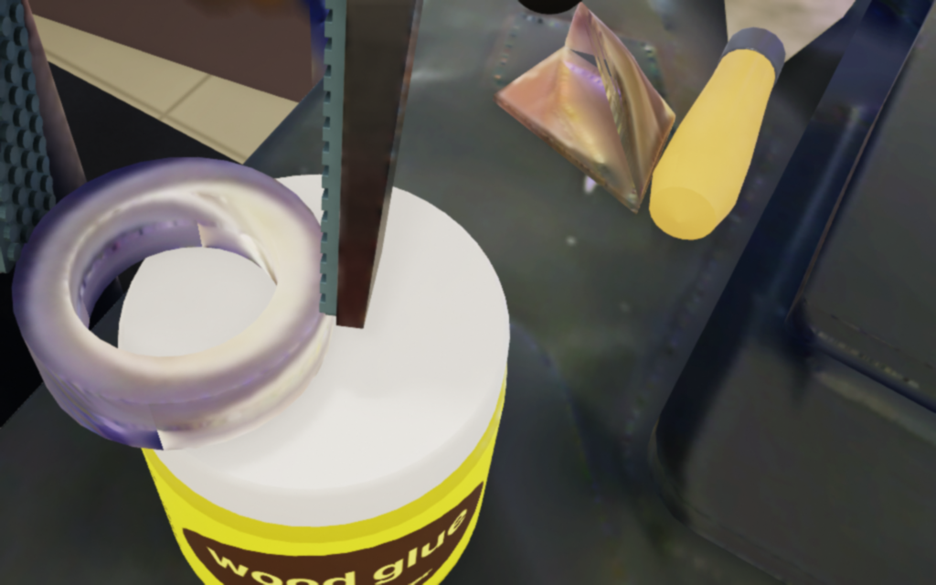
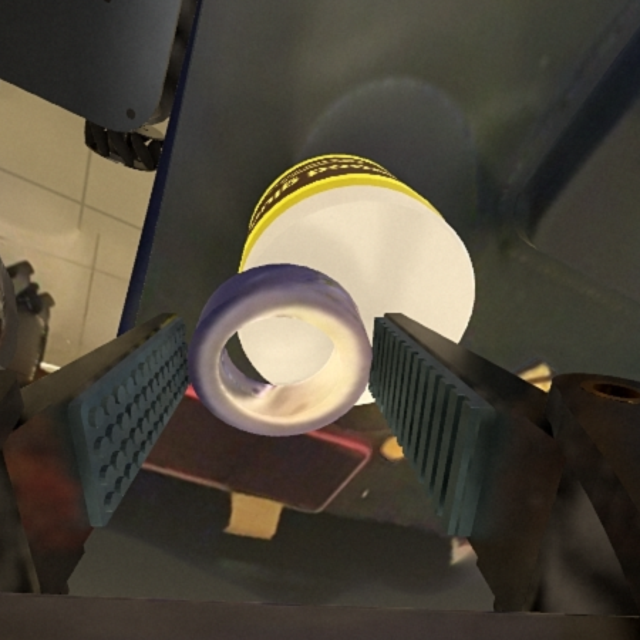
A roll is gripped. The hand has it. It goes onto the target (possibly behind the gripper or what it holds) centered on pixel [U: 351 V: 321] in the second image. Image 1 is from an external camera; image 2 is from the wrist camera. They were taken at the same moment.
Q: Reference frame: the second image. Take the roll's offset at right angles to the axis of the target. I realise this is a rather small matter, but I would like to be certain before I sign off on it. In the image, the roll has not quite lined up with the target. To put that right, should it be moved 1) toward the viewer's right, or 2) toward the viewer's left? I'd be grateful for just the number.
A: 1
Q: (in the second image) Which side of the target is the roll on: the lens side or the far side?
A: the far side
